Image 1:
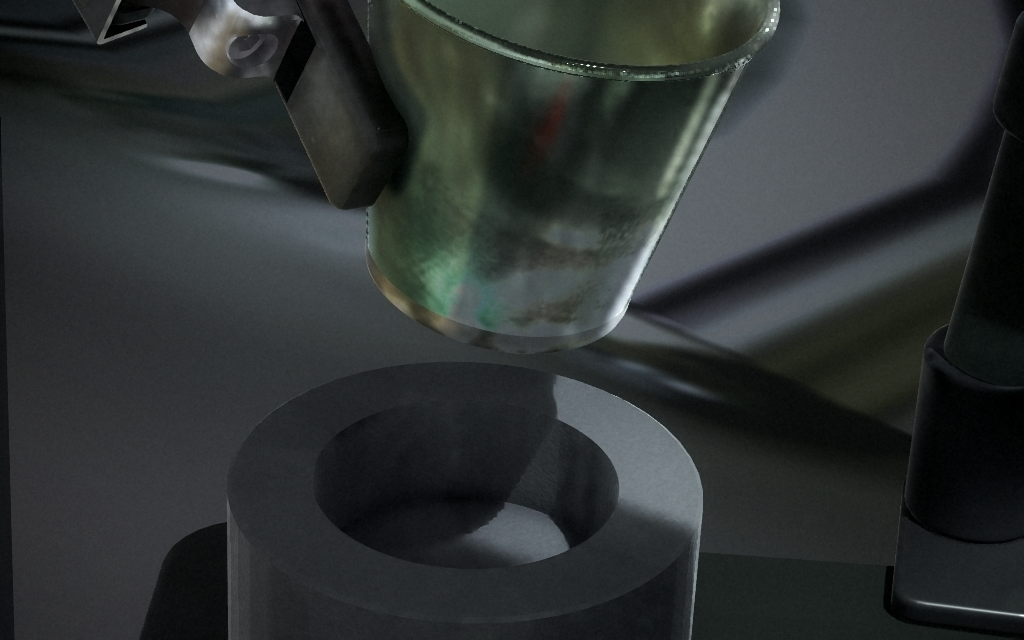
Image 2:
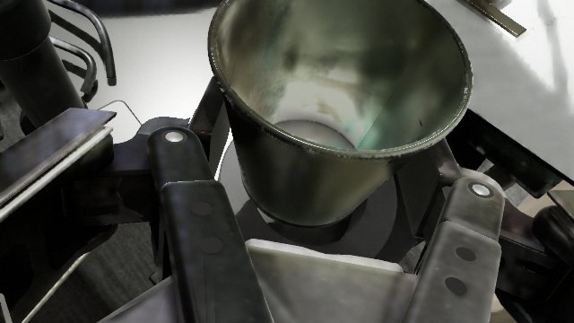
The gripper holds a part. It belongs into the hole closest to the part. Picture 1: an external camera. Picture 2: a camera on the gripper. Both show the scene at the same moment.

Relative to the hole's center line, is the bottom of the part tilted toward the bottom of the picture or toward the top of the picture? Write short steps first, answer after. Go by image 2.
Bottom at (303, 173)
50 mm back along its center line: (331, 81)
If it were straight, that would be at (345, 106)
The difference has a component of 25.8 px toward the top of the picture
At about 3.05 px/mm, that's 25.8 / 3.05 = 8.5 mm
Its rear end leans asin(8.5 / 50) = 10° that way, so its bottom points toward the bottom of the picture
Answer: down
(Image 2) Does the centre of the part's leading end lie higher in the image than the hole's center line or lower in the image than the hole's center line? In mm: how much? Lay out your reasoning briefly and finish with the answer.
Bottom at (303, 173), hole at (311, 186)
Gap along the axis ≈ 33.3 mm
Pushed straight in, it lands at (285, 201)
Its miss has a component of 16.7 px toward the bottom of the picture
Scale that way ≈ 2.1 px/mm
Offset = 16.7 / 2.1 = 8.0 mm
Answer: 8.0 mm lower
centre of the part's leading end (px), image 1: (495, 278)
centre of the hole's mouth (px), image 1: (465, 480)
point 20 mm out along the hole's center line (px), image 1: (469, 383)
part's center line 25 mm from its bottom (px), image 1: (525, 158)
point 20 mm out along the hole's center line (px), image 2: (323, 169)
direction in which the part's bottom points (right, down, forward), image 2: [-0.13, 0.55, 0.83]
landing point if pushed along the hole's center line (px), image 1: (488, 439)
